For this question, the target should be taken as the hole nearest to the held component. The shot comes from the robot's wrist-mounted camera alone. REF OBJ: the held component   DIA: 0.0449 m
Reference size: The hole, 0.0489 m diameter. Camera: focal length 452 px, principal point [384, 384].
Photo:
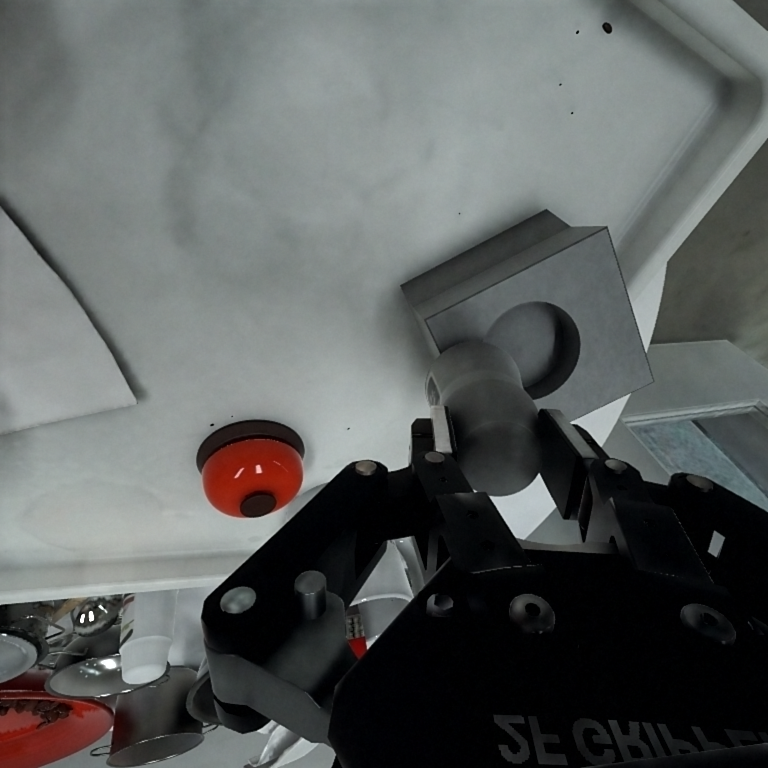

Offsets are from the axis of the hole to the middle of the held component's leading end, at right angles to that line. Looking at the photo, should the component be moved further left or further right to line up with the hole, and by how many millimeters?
Further right, 28.6 mm
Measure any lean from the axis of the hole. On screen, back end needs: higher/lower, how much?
Higher, 2.1°
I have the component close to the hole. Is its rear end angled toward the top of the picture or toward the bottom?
Bottom
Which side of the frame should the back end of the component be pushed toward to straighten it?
Right
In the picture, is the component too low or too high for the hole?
It's too low in the picture.
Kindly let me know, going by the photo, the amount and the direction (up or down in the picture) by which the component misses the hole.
Down, 14.9 mm
